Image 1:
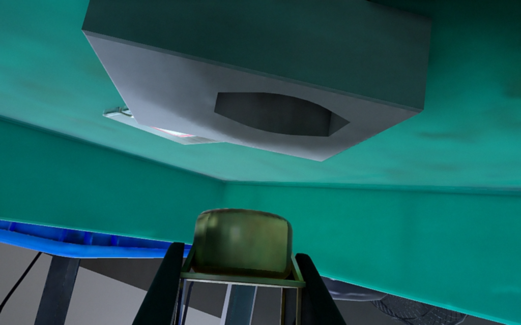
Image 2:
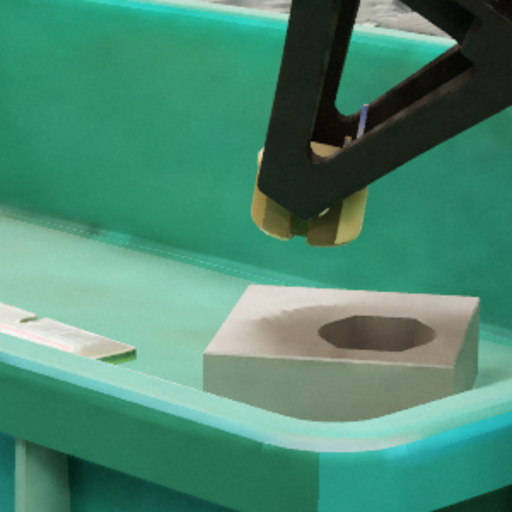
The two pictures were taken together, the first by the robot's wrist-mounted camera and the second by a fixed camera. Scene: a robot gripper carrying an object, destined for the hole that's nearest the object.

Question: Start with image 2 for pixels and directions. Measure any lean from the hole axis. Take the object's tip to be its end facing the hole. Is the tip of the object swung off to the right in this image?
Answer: No.
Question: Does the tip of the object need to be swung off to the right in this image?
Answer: Yes.
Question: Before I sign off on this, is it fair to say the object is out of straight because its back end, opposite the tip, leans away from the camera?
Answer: No
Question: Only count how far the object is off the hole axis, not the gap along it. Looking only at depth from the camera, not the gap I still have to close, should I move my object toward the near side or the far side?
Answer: Toward the near side.
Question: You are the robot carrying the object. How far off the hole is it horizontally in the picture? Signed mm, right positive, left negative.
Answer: -18 mm
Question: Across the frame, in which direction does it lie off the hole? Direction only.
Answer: left
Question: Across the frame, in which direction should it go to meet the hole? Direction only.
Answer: right
